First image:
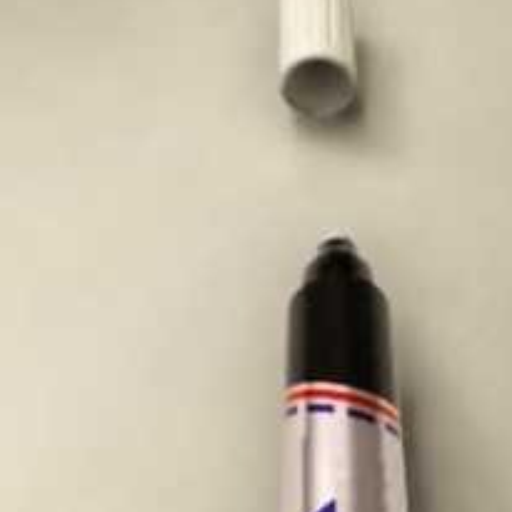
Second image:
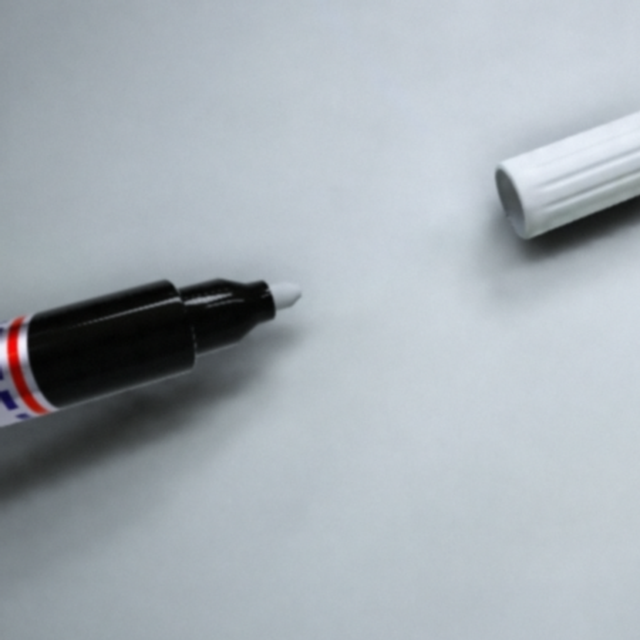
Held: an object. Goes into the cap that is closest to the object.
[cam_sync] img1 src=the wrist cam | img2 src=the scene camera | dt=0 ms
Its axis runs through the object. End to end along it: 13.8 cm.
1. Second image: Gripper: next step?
Tilt the object's rear end 5° toward the bottom of the picture and 10° to the far side, pivoting on its leading end. Shift the object 2.7 mm to the far side. Then guide it straight in.
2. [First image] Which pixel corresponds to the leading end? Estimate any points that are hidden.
[336, 234]
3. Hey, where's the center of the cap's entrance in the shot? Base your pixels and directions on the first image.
[318, 87]
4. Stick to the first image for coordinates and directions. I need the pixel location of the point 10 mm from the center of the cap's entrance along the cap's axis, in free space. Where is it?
[318, 124]
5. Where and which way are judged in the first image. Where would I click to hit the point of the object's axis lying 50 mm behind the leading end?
[343, 451]
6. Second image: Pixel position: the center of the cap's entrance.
[510, 201]
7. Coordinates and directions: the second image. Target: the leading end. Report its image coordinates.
[301, 290]
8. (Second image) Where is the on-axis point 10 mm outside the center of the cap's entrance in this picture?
[455, 222]
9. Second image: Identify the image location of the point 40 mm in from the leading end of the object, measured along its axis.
[61, 357]
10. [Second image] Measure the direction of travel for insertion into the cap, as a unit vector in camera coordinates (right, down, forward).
[0.90, -0.36, 0.25]
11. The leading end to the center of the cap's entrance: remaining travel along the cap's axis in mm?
38.2 mm
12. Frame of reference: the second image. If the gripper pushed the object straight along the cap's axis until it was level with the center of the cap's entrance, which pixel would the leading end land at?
[517, 207]
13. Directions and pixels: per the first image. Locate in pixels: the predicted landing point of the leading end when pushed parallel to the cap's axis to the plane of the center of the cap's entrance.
[331, 77]
